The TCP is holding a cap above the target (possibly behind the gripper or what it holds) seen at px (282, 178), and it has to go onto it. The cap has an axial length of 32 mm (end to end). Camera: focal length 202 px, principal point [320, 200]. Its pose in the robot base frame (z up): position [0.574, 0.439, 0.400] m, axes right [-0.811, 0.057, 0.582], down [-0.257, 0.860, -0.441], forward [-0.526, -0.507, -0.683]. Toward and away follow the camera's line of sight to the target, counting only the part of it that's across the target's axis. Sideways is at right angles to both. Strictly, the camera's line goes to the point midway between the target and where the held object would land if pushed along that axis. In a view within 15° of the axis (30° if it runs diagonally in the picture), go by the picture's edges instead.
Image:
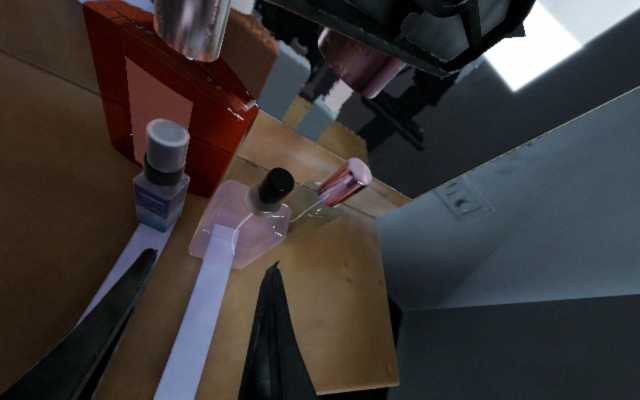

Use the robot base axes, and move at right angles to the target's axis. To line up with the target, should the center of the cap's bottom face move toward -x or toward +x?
-x

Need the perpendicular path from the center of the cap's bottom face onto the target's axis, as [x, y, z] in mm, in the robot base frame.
[-3.1, 6.3, 0.0]

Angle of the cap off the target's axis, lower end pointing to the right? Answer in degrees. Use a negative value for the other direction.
0.3

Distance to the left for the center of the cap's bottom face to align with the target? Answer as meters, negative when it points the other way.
-0.0056

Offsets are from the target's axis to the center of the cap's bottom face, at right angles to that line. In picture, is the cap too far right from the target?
No

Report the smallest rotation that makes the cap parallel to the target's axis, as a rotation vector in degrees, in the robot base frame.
[0, 0, 0]

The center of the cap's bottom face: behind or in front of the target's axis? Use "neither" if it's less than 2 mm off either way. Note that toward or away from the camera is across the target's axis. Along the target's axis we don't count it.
behind
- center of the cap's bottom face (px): [348, 68]
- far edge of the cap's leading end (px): [355, 61]
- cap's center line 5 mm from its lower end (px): [363, 49]
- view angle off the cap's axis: 74.8°
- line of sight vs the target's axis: 43.3°
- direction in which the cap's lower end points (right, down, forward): [-0.58, 0.44, 0.69]
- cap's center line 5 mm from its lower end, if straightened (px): [363, 49]
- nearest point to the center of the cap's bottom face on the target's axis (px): [361, 90]
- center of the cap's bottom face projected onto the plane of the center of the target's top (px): [275, 163]
